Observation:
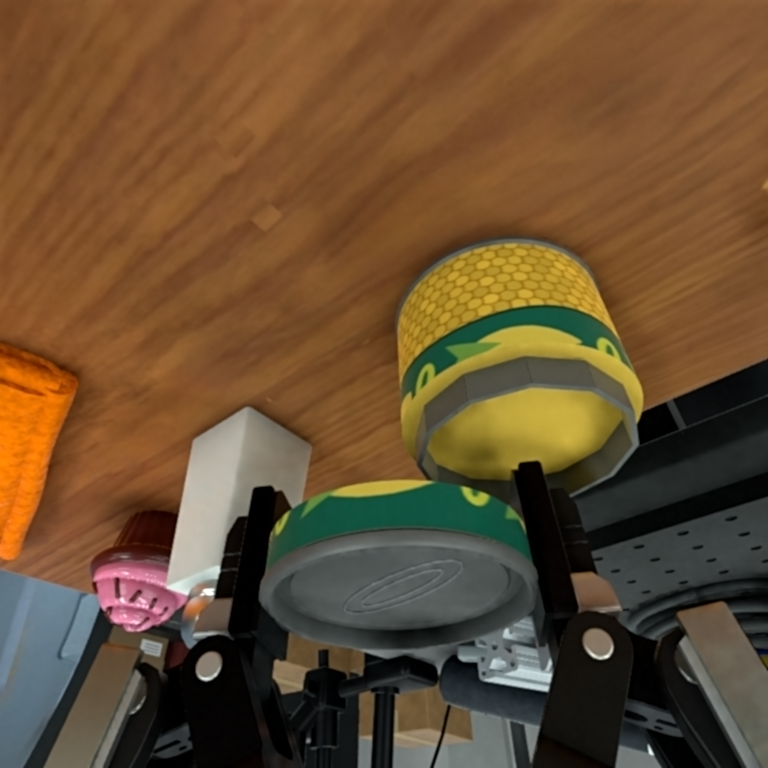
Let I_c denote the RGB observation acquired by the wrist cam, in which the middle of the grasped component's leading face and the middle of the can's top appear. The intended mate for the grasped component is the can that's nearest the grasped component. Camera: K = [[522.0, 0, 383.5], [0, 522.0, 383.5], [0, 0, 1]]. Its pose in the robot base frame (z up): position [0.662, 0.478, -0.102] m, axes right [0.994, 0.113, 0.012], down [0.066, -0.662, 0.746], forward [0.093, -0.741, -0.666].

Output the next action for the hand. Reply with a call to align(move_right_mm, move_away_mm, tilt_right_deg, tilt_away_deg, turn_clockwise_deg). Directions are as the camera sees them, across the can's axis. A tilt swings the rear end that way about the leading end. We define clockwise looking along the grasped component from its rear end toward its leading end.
align(34.7, -6.1, -1, 1, 0)
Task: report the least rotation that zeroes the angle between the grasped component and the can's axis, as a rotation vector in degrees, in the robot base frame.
[1, 0, 0]
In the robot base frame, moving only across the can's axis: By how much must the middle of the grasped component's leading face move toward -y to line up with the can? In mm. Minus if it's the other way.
-16
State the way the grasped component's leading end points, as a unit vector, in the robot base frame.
[0.00, -0.02, -1.00]
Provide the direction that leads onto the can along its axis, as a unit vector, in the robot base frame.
[0.00, 0.00, -1.00]
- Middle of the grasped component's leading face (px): (397, 549)
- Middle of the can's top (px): (525, 455)
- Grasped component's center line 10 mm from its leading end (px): (399, 589)
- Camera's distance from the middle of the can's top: 14.0 cm
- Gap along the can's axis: 19 mm
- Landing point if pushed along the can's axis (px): (395, 481)
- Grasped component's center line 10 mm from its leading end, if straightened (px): (399, 590)
